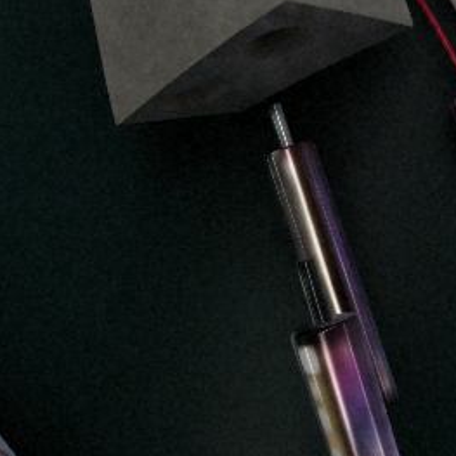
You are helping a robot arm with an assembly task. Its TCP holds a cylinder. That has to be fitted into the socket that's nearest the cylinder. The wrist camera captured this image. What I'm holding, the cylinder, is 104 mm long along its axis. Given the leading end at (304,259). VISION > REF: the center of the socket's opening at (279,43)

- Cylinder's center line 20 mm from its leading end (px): (341,378)
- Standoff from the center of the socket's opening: 34 mm
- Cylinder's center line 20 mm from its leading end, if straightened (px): (339,376)
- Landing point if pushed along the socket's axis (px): (247,59)
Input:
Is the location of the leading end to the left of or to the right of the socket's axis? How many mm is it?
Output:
5 mm left
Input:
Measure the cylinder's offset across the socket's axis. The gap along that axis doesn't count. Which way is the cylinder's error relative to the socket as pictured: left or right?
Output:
Left
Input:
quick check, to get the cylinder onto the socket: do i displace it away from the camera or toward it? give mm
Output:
toward the camera, 3 mm
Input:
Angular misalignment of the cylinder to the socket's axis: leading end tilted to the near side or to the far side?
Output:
Far side
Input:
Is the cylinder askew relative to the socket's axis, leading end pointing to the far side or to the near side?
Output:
Far side
